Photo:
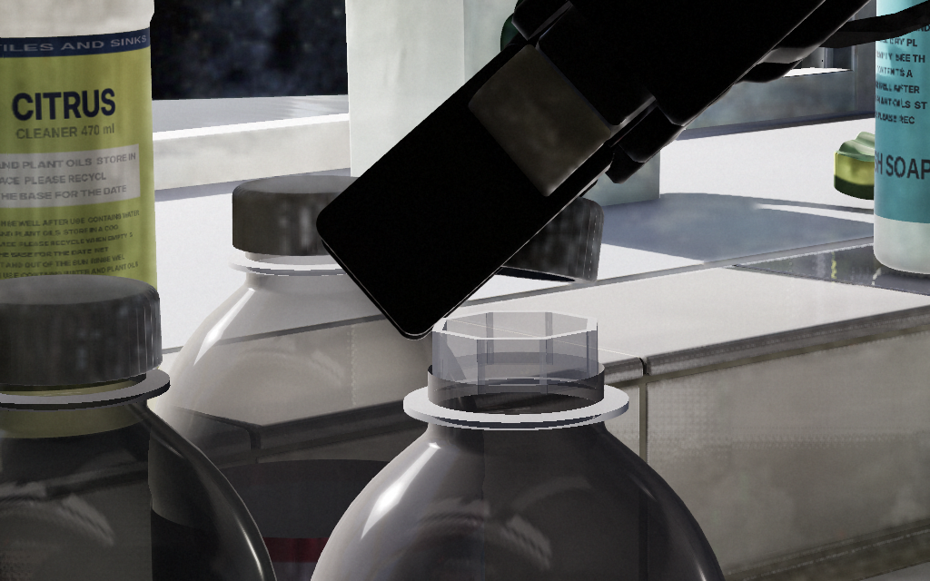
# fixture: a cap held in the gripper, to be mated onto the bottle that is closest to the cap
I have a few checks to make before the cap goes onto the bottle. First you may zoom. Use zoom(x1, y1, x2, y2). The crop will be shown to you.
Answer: zoom(260, 70, 630, 440)
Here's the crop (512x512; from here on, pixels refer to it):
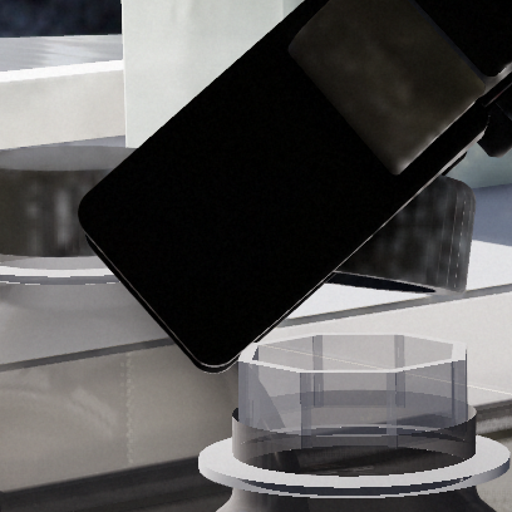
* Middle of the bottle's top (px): (353, 351)
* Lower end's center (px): (320, 276)
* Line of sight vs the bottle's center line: 80 deg
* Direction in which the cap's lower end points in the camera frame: [-0.13, 0.99, -0.04]
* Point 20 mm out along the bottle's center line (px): (351, 156)
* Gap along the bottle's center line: 7.1 mm
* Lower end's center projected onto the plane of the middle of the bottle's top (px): (321, 344)

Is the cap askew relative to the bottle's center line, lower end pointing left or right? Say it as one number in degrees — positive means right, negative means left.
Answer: -8

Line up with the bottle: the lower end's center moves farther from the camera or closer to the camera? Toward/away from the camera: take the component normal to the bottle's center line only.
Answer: Closer

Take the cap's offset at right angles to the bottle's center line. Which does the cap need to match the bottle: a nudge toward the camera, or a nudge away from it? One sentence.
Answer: It needs a nudge toward the camera.

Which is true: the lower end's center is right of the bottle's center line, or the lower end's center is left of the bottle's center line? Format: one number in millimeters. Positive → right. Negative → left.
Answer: -3.3

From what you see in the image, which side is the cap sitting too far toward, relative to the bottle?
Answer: The left

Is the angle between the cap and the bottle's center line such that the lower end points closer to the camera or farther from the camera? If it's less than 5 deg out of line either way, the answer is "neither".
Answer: Closer

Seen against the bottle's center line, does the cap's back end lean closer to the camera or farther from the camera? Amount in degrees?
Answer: Farther, 12 deg
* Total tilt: 14 deg
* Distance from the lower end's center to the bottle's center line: 5.1 mm
